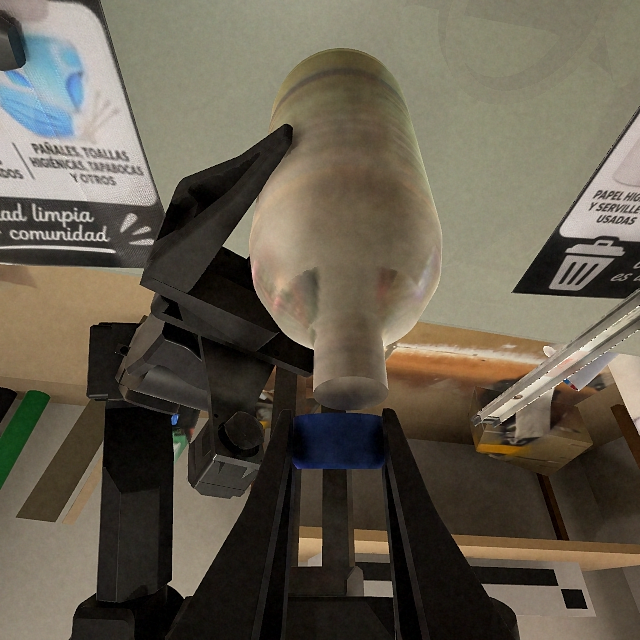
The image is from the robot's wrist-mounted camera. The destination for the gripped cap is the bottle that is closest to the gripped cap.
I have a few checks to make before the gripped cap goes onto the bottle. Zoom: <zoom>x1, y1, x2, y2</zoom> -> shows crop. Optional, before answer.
<zoom>210, 310, 410, 510</zoom>
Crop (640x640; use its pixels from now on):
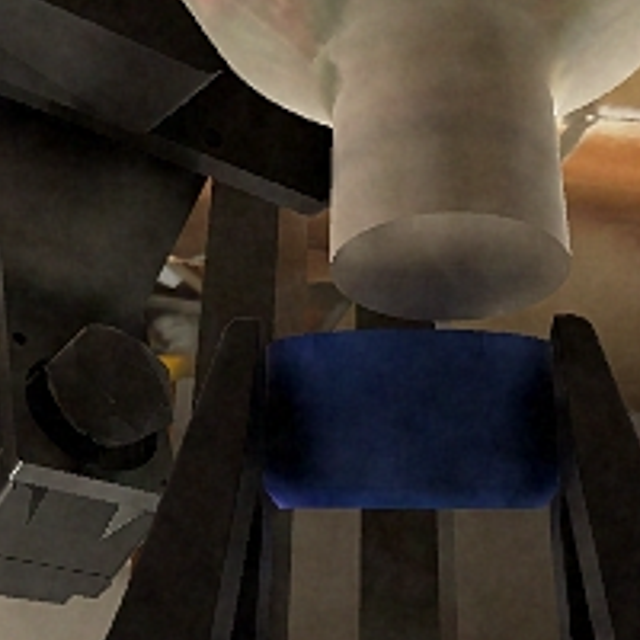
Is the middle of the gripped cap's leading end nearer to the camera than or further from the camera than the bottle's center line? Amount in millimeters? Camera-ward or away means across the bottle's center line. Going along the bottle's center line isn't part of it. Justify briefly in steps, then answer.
Leading end at x=408, y=346, bottle at x=449, y=271
Gap along the axis ≈ 6.2 mm
Pushed straight on, it lands at x=407, y=289
Its miss has a component of 17.1 px further from the camera
Scale that way ≈ 4.39 px/mm
Offset = 17.1 / 4.39 = 3.9 mm
Answer: 3.9 mm further
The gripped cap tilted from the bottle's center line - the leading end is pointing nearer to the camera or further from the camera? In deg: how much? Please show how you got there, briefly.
If it were straight, the gripped cap would be seen about 67° from end-on
It's seen about 83° from end-on
Its back end leans 83 - 67 = 16° further from the camera, so its leading end points nearer to the camera
Answer: 16° nearer
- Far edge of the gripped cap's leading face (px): x=411, y=362
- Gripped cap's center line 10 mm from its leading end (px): x=410, y=451
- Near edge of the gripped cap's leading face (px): x=405, y=326
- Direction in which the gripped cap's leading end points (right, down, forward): [0.00, -0.93, 0.36]
